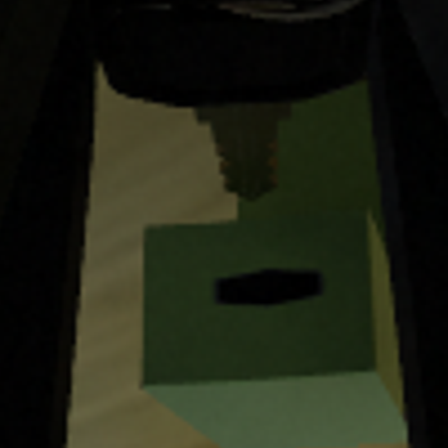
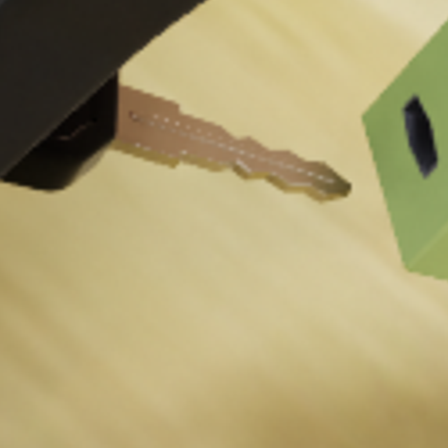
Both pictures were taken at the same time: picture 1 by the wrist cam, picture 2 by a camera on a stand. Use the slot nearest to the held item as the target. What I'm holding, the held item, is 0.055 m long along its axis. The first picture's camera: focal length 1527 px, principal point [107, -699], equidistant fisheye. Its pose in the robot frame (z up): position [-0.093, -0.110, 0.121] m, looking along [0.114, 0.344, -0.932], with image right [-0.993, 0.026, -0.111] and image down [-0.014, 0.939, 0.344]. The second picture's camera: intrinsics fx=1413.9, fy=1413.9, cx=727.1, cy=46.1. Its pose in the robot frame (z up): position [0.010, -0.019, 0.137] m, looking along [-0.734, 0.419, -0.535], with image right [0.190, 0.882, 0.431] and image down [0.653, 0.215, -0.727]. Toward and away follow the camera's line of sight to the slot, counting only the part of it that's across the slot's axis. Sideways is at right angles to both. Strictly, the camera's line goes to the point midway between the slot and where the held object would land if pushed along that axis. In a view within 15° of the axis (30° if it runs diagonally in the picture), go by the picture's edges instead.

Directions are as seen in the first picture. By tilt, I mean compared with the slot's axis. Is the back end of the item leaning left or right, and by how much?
Right, 9°
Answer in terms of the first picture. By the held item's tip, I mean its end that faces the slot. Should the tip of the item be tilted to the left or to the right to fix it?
The tip should be tilted to the right.
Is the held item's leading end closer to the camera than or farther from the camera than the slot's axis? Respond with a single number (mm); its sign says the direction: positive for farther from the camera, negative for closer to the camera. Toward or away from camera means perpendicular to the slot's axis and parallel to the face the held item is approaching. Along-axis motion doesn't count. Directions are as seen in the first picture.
+8.2
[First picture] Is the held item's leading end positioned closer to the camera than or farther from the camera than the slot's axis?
farther
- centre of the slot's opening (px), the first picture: [268, 287]
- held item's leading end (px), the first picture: [251, 194]
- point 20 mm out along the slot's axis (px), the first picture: [228, 229]
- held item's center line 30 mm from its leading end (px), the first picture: [237, 50]
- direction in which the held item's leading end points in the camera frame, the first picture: [0.11, 0.83, 0.55]
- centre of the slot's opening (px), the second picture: [420, 135]
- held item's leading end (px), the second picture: [348, 191]
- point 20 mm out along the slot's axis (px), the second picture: [245, 77]
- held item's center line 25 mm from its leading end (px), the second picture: [104, 112]
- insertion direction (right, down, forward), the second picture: [0.65, 0.31, 0.70]
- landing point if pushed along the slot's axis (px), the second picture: [371, 197]
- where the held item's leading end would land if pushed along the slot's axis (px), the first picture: [256, 202]
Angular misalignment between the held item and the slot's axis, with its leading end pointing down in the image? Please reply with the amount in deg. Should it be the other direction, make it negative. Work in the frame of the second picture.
+2
